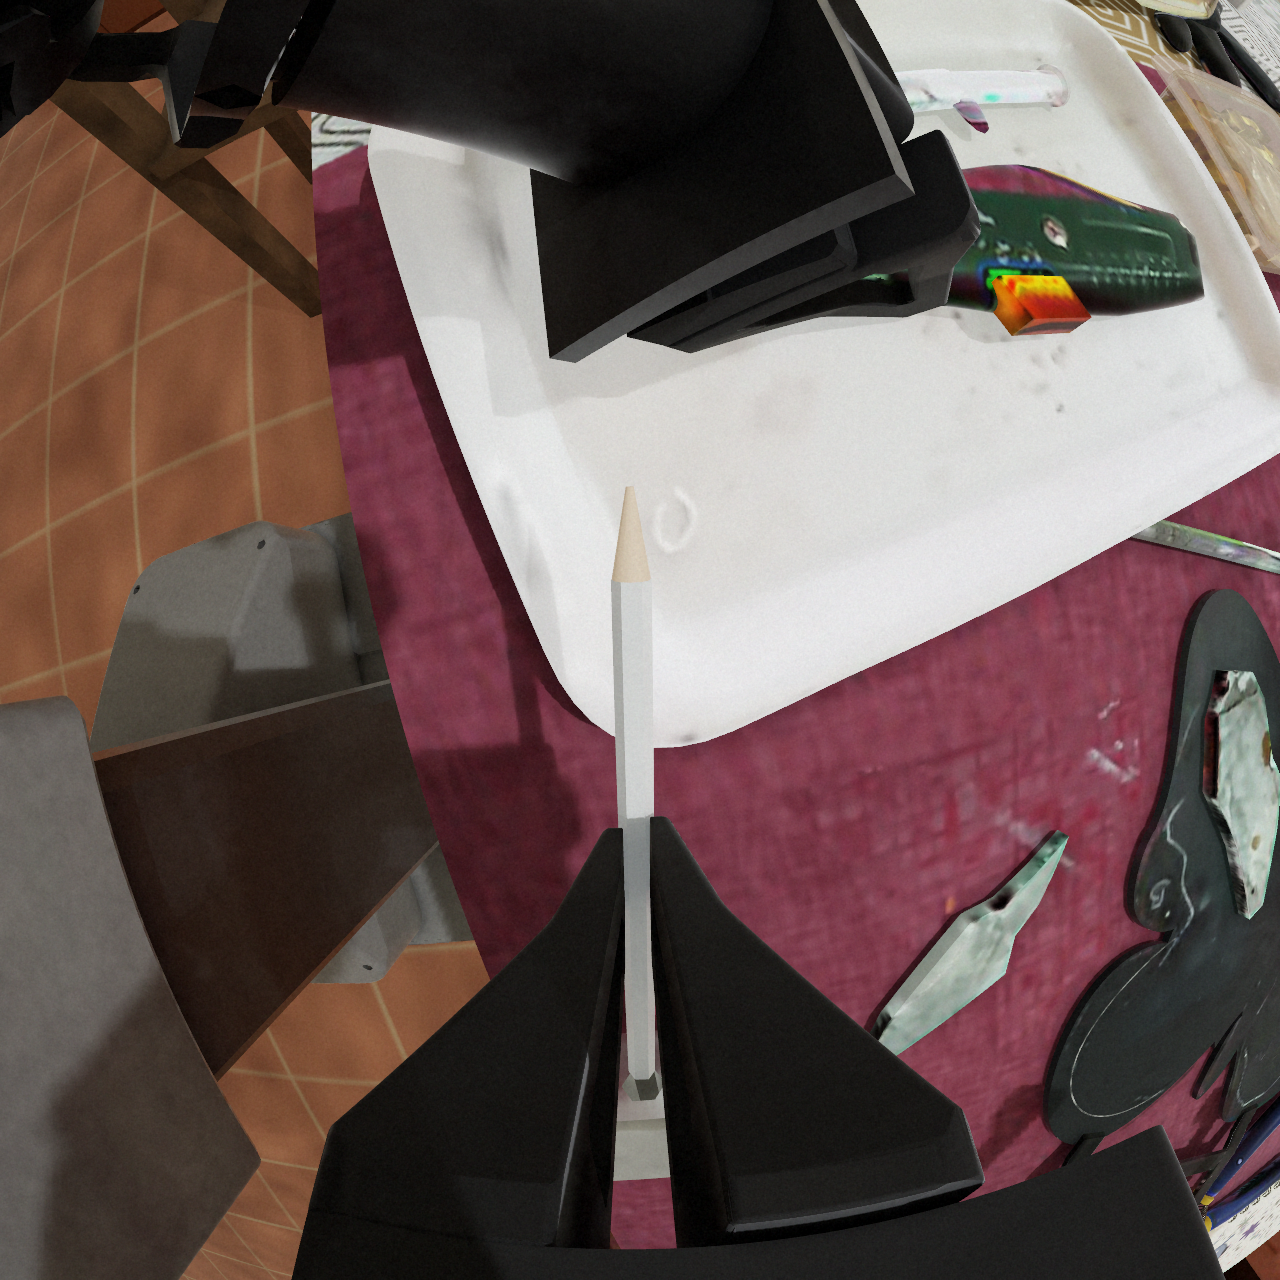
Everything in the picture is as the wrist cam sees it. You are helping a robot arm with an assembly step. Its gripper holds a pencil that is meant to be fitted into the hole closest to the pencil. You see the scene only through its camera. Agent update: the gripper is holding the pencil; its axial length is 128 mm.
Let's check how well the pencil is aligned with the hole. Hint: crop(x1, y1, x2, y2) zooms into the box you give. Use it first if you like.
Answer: crop(570, 980, 700, 1110)
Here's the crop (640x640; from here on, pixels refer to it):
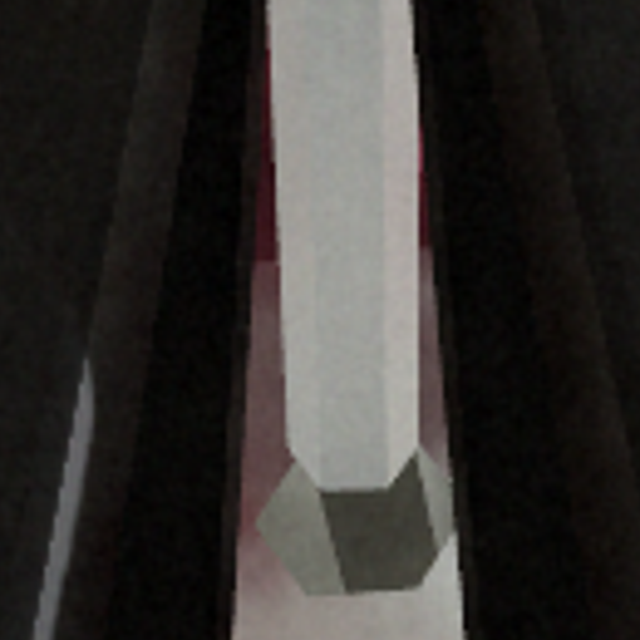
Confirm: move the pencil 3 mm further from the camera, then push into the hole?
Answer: No. That move goes the wrong way. Tilt the pencil's tail end 7° to the left, pivoting on its leading end. Shift the pencil 3 mm nearer to the camera. Then push it straight in.
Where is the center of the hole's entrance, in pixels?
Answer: (361,515)
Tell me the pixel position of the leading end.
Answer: (353,446)
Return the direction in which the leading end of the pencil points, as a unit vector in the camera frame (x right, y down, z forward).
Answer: [0.02, 0.97, 0.26]
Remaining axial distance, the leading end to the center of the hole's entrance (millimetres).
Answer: 2 mm
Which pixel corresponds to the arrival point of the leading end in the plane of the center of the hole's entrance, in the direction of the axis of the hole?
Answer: (358,465)
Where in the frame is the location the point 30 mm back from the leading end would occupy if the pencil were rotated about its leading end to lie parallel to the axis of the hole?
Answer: (261,54)
